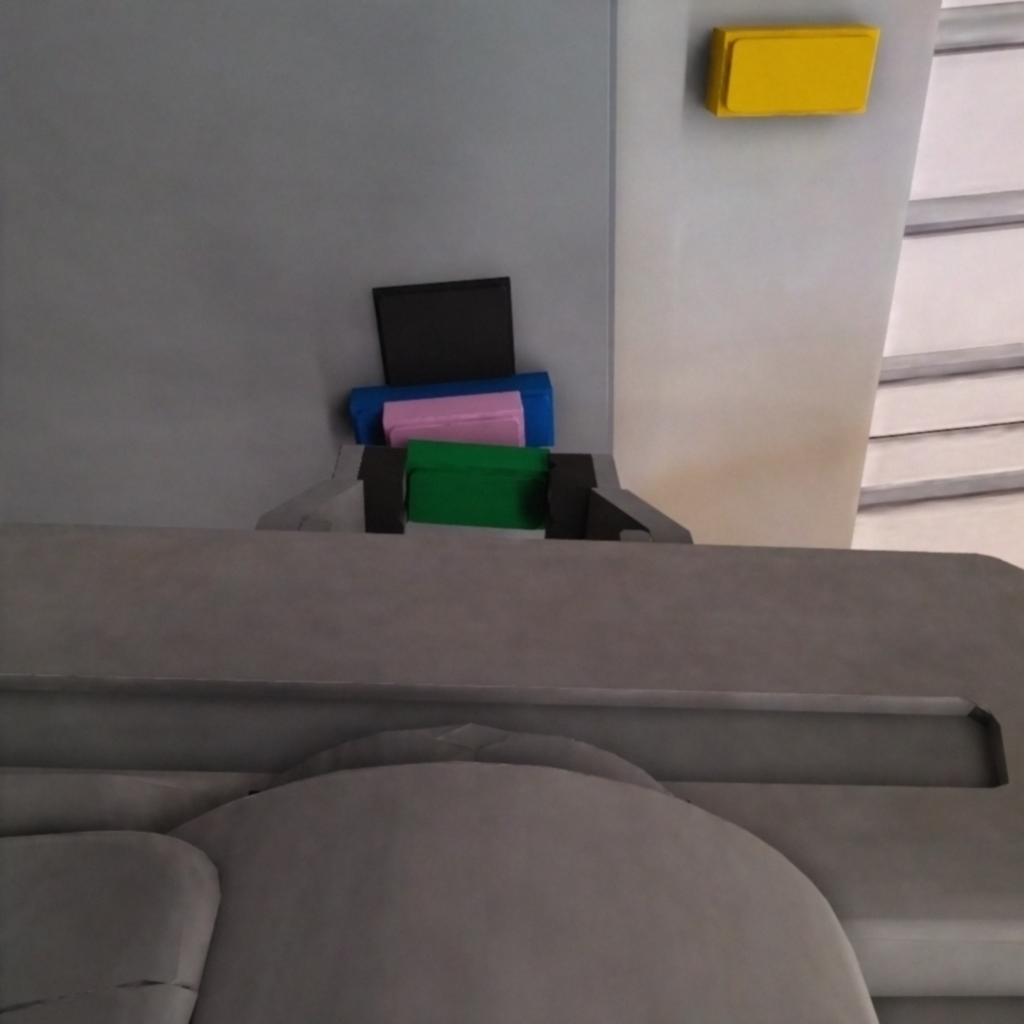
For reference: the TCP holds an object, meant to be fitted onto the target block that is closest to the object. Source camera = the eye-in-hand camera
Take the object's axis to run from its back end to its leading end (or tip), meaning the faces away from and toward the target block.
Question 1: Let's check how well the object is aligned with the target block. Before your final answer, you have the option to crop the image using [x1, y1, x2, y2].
[340, 270, 670, 600]
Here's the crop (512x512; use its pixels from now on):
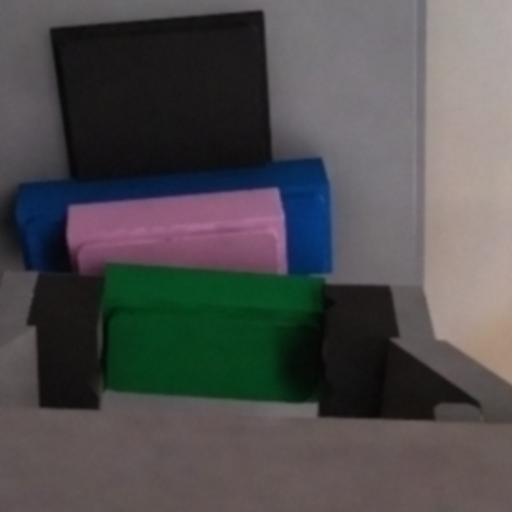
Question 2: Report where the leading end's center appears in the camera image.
(213, 315)
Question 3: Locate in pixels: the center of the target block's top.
(180, 279)
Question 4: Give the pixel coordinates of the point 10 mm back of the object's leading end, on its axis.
(211, 353)
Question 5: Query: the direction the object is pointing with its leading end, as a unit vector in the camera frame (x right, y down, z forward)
[-0.01, -0.58, 0.82]
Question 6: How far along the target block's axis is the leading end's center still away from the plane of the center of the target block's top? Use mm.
4.3 mm
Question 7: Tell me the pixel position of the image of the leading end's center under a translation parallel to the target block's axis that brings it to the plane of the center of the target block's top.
(211, 301)
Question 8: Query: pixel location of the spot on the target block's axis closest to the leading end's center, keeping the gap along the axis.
(181, 294)
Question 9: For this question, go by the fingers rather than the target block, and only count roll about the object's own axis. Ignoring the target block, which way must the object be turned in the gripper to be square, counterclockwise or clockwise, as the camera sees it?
It must be turned counterclockwise in the gripper.
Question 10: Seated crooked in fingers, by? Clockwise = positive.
+2°
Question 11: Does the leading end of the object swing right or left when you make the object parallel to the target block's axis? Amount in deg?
Left, 5 degrees
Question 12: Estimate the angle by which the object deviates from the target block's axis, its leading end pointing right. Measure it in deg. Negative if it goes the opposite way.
5
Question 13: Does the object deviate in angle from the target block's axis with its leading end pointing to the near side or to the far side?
Near side
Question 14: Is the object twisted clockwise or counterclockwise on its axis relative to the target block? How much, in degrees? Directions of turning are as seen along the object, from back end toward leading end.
Clockwise, 8 degrees
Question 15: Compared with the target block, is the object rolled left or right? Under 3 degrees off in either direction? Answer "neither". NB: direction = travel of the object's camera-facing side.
Right
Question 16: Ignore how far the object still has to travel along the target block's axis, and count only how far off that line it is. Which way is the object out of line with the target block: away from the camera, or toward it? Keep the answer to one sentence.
It is out of line away from the camera.
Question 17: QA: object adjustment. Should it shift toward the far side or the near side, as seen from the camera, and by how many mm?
Near side, 4.2 mm
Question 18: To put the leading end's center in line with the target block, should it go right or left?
Left
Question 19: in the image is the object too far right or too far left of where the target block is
too far right
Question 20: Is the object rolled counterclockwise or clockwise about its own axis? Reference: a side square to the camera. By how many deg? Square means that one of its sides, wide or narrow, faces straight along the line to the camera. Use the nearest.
Clockwise, 2 degrees
